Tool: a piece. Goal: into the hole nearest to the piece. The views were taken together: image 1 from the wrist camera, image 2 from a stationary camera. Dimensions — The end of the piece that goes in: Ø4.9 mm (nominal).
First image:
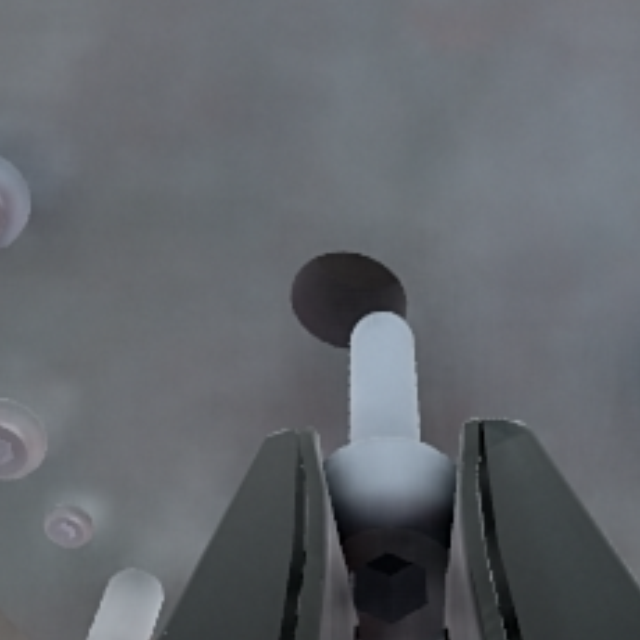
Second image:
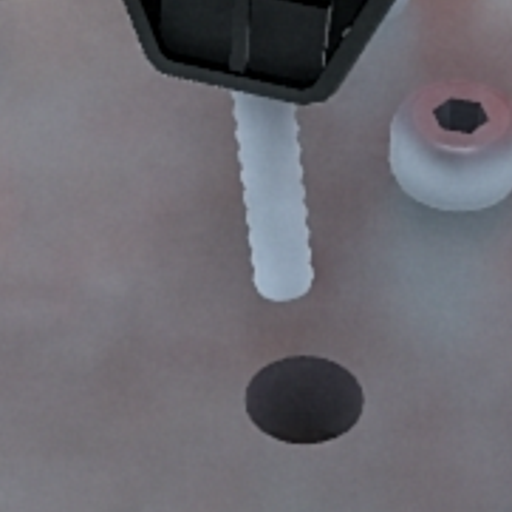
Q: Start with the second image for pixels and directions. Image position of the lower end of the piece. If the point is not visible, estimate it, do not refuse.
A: (284, 285)

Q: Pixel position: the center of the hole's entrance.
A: (304, 399)

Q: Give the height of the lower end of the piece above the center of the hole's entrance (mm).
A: 8.5

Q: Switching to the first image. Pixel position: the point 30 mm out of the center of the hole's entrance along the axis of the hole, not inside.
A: (277, 560)

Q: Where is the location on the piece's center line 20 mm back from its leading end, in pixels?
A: (386, 480)

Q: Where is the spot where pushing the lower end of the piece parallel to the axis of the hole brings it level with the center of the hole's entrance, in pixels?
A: (396, 274)

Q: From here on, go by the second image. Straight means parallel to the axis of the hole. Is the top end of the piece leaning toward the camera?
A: No

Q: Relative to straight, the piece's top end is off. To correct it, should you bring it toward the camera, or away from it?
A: toward

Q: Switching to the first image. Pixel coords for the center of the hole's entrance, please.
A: (348, 301)

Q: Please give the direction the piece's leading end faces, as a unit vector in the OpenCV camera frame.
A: [-0.01, -0.32, 0.95]

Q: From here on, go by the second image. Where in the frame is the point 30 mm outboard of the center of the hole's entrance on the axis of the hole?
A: (309, 118)

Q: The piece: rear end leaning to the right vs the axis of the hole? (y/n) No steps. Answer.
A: No

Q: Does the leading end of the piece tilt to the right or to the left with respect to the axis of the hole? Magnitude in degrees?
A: 6 degrees right

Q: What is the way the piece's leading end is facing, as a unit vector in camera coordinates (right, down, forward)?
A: [0.10, 0.82, 0.57]

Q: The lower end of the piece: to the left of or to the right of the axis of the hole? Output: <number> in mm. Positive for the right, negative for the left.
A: -1.8

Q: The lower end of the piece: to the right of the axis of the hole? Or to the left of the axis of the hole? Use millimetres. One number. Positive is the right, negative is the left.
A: -1.8

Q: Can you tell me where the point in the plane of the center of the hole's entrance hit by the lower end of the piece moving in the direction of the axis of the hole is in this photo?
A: (283, 357)

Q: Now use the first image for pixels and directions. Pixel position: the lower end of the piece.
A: (381, 336)

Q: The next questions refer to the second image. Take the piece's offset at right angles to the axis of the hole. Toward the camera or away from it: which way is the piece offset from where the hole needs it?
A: Away

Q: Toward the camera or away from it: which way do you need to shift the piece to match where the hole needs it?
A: Toward

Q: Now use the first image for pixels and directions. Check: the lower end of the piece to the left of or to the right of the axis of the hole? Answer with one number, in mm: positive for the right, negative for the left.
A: 3.3
